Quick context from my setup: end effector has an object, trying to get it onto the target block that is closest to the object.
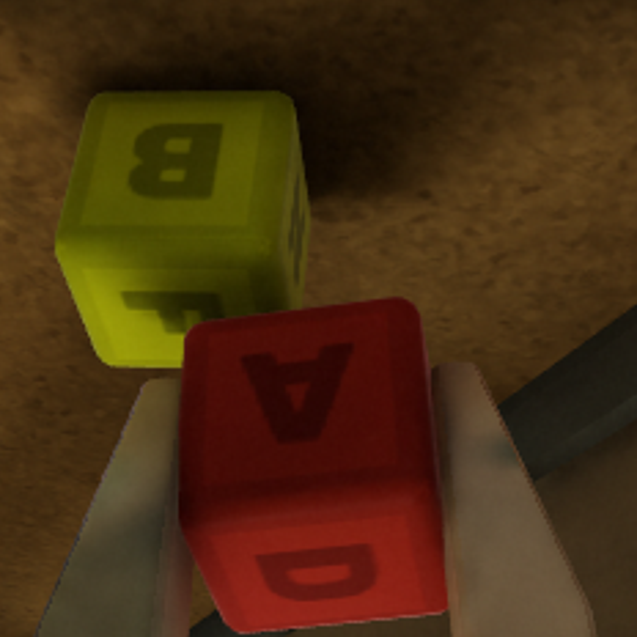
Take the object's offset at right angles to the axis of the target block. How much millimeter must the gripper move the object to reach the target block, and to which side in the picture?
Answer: 22.3 mm to the left

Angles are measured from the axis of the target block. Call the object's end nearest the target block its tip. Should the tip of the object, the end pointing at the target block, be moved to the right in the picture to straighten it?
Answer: Yes

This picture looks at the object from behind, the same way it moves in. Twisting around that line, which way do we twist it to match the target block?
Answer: Clockwise.

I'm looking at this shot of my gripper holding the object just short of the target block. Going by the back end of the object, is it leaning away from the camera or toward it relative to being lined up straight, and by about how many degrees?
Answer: Toward the camera, 6°

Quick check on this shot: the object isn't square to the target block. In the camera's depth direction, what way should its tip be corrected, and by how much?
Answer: Toward the camera, 6°

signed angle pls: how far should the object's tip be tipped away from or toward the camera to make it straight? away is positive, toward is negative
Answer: -6°

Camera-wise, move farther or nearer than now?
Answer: Farther
